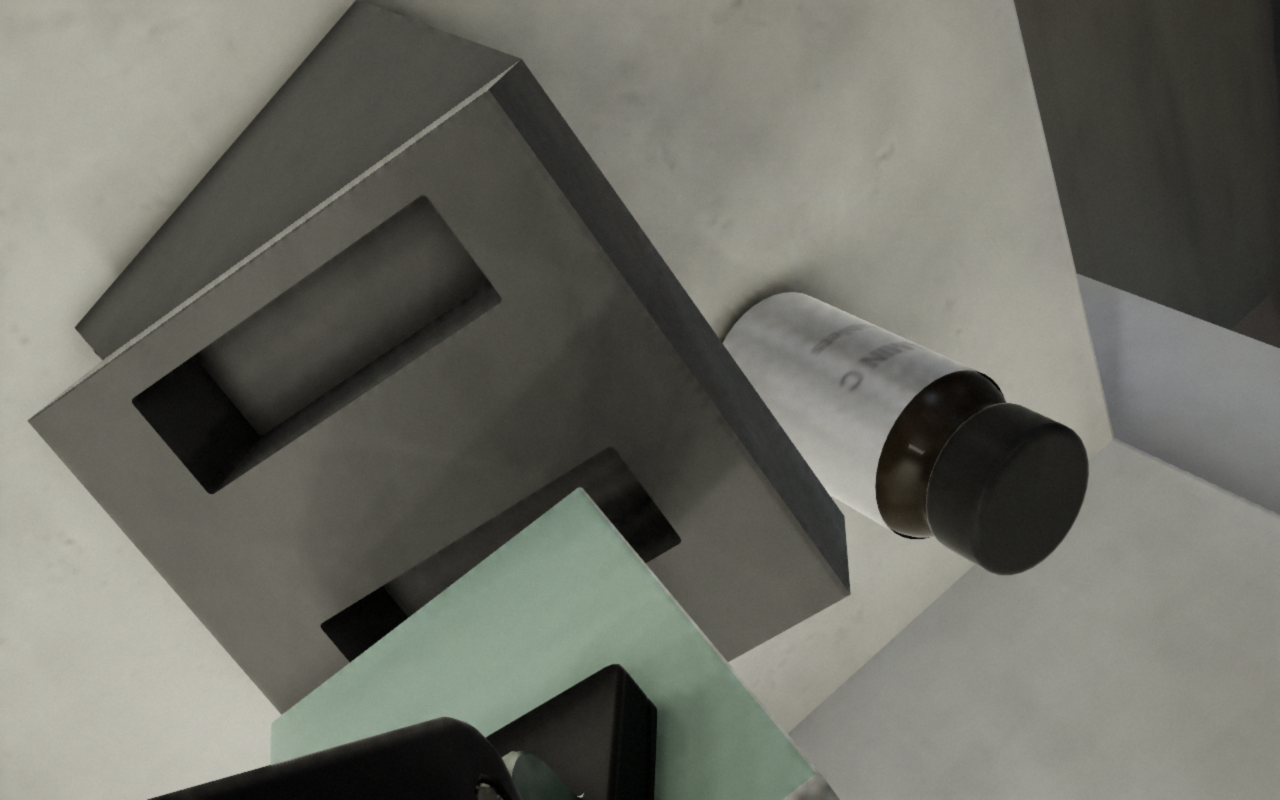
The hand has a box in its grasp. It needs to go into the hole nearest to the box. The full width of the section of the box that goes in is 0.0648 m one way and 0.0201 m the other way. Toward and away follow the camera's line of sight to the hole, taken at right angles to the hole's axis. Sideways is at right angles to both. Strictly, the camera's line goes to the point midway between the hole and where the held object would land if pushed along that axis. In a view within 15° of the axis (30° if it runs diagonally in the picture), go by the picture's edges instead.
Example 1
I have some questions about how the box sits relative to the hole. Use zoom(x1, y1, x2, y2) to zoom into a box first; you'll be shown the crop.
zoom(100, 50, 850, 800)
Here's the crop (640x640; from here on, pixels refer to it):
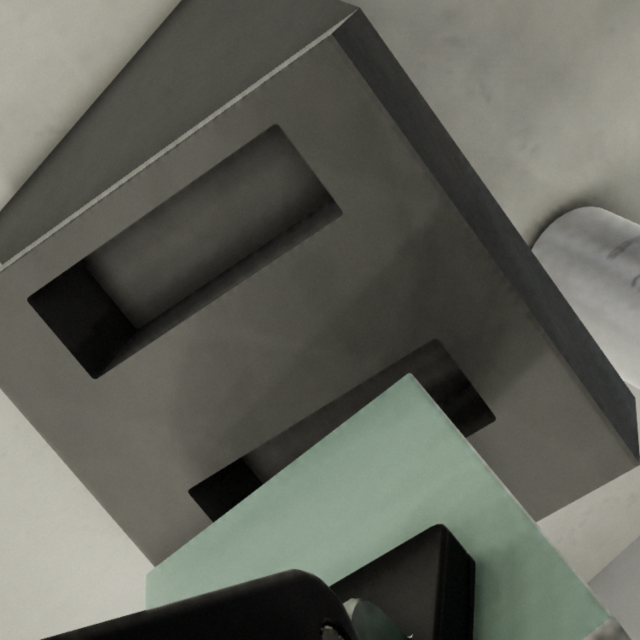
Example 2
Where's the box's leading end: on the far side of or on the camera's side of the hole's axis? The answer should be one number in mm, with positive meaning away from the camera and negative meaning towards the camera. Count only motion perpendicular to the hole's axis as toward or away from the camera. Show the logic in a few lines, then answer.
Leading end at [308, 509], hole at [338, 456]
Gap along the axis ≈ 19.4 mm
Pushed straight in, it lands at [327, 462]
Its miss has a component of 9.6 px away from the camera
Scale that way ≈ 4.13 px/mm
Offset = 9.6 / 4.13 = 2.3 mm
Answer: 2.3
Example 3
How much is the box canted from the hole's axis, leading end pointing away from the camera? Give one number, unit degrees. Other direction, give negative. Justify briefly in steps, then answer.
Leading end at [308, 509]
30 mm back along its center line: [327, 564]
If it were straight, that would be at [274, 596]
The difference has a component of 41.3 px towards the camera
At about 4.76 px/mm, that's 41.3 / 4.76 = 8.7 mm
Its tail end leans asin(8.7 / 30) = 17° that way, so its leading end points away from the camera
Answer: 17
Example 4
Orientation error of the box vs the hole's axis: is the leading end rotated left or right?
left
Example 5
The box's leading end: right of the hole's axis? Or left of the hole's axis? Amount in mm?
1.8 mm left
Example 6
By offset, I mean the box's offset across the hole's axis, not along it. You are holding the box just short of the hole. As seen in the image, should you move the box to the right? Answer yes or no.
Yes
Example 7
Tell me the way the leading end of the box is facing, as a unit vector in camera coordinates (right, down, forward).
[-0.22, -0.17, 0.96]
